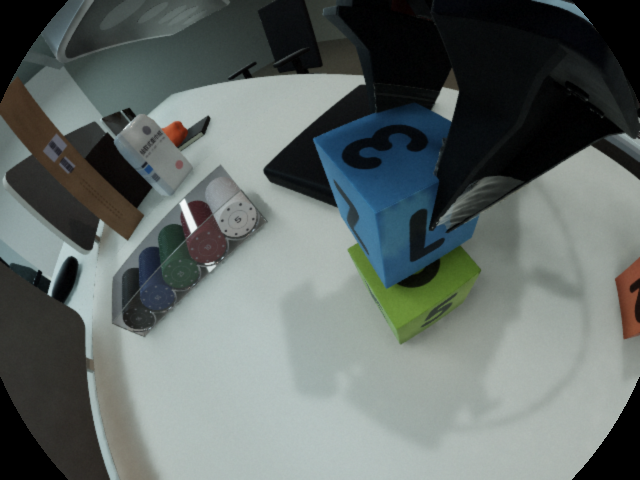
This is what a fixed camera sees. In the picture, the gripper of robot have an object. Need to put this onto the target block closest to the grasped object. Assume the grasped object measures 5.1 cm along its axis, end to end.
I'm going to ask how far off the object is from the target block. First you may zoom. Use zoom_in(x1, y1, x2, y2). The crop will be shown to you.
zoom_in(240, 140, 520, 420)
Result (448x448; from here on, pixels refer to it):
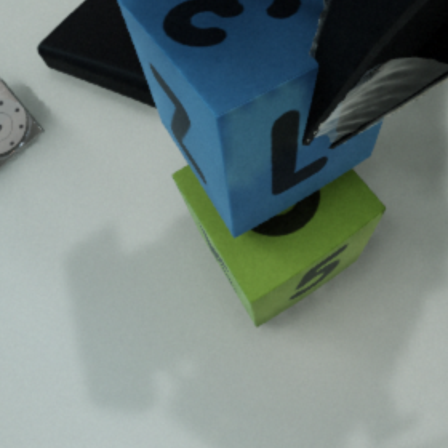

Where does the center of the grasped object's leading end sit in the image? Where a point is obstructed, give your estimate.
(263, 137)

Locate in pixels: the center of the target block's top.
(275, 190)

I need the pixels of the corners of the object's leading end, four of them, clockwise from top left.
(161, 122), (280, 63), (371, 156), (234, 239)

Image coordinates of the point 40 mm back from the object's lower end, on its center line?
(258, 35)

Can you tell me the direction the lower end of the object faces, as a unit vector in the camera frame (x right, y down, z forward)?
[0.29, 0.56, 0.78]

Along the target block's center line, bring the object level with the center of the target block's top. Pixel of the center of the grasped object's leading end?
(264, 148)

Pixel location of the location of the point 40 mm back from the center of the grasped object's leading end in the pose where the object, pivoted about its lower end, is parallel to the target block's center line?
(250, 38)

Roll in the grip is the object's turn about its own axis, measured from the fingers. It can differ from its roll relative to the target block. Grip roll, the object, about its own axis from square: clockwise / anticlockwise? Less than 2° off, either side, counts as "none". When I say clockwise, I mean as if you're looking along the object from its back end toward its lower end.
anticlockwise

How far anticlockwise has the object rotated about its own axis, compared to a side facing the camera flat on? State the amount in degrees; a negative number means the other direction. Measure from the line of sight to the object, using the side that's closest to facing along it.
+33

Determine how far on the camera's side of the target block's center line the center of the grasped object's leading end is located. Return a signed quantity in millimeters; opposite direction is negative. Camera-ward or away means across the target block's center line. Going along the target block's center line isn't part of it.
-16

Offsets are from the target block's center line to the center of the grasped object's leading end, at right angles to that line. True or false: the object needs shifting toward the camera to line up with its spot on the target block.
True

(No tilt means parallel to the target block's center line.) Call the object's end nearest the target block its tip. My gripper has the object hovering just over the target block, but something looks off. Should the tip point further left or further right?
Further right.

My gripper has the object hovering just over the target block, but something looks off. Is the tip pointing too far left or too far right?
Too far left.

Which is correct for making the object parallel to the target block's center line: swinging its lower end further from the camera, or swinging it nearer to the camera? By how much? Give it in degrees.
further, 2°

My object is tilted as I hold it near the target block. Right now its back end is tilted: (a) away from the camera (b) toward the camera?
a
